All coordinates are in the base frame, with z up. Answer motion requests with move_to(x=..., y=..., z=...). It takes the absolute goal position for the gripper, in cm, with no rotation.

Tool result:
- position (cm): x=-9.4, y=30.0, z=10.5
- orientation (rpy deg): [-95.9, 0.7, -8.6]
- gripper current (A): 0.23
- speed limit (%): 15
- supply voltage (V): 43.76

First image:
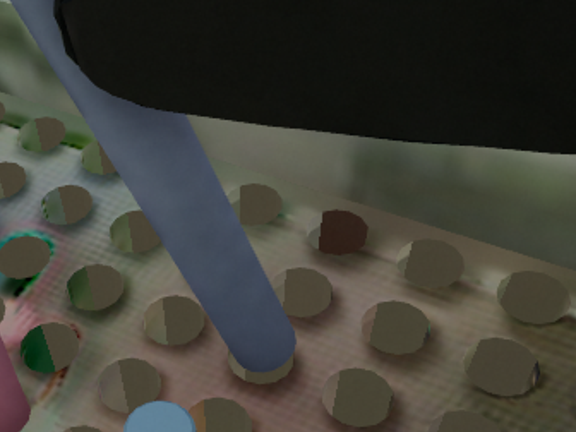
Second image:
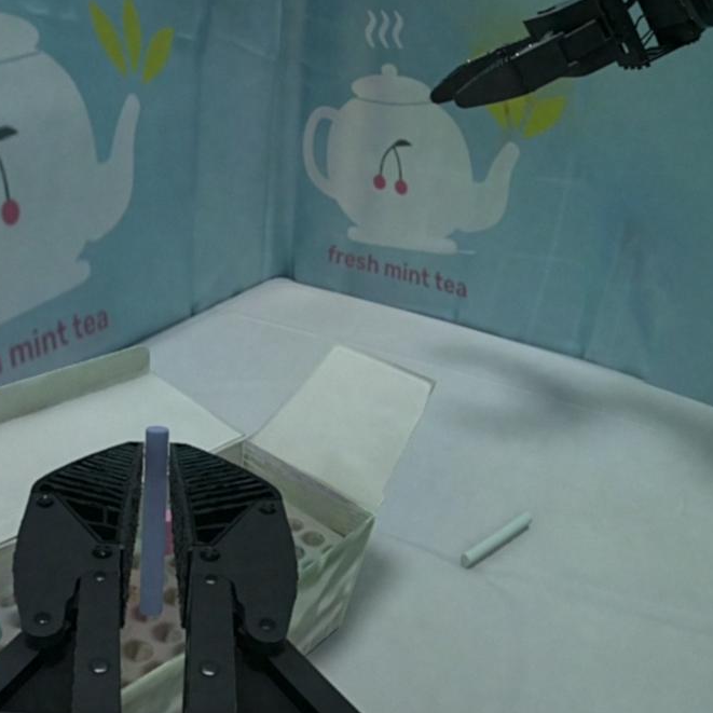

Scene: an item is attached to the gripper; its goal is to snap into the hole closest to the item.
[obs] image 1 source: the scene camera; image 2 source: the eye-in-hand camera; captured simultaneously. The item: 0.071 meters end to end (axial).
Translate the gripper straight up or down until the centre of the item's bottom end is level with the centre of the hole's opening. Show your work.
Now at x=-9.4, y=30.0, z=10.5
Move by x=0.0, y=0.0, z=-0.2
x: -9.4 + 0.0 = -9.4
y: 30.0 + 0.0 = 30.0
z: 10.5 - 0.2 = 10.3
Answer: move_to(x=-9.4, y=30.0, z=10.3)

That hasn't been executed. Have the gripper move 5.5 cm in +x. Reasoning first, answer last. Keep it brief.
Now at x=-9.4, y=30.0, z=10.5
Move by x=5.5, y=0.0, z=0.0
x: -9.4 + 5.5 = -3.9
y: 30.0 + 0.0 = 30.0
z: 10.5 + 0.0 = 10.5
Answer: move_to(x=-3.9, y=30.0, z=10.5)

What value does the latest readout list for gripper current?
0.23 A
